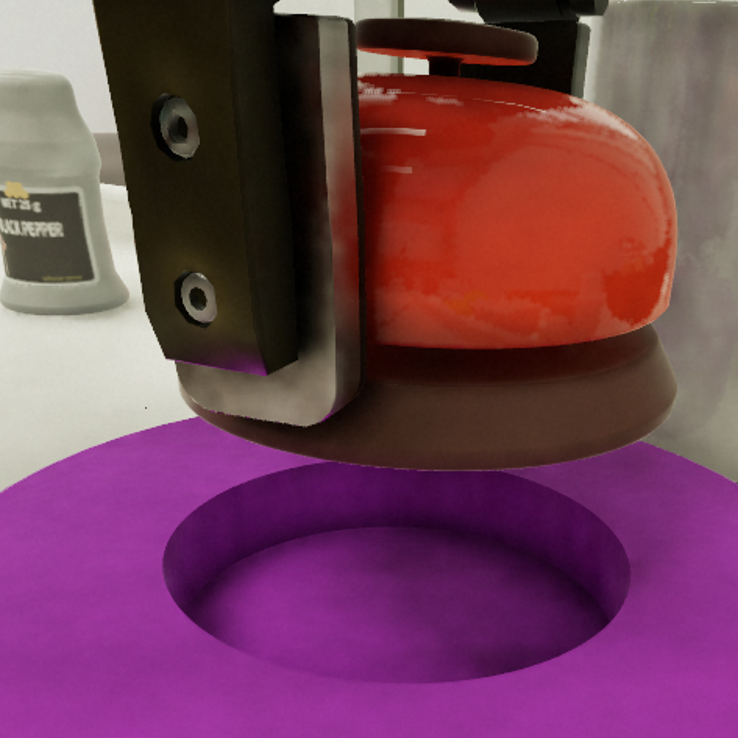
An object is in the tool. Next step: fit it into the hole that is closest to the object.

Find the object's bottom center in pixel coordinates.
(428, 384)

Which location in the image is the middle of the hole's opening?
(400, 547)

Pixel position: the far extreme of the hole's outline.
(404, 457)

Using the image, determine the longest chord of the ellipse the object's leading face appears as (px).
494 px

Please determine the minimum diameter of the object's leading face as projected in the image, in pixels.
154 px

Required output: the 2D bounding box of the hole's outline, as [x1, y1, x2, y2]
[162, 458, 629, 683]

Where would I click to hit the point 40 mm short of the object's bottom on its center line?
(435, 64)

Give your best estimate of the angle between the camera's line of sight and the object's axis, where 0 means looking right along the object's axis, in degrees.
73 degrees

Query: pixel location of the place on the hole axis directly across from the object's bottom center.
(402, 393)

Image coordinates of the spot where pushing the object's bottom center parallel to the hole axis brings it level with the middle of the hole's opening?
(424, 534)

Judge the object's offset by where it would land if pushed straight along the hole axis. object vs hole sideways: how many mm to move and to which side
3.8 mm, left

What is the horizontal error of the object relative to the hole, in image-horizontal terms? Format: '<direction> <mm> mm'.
right 3.8 mm

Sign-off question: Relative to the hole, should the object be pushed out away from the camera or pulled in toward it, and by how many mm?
In toward the camera, 4.8 mm
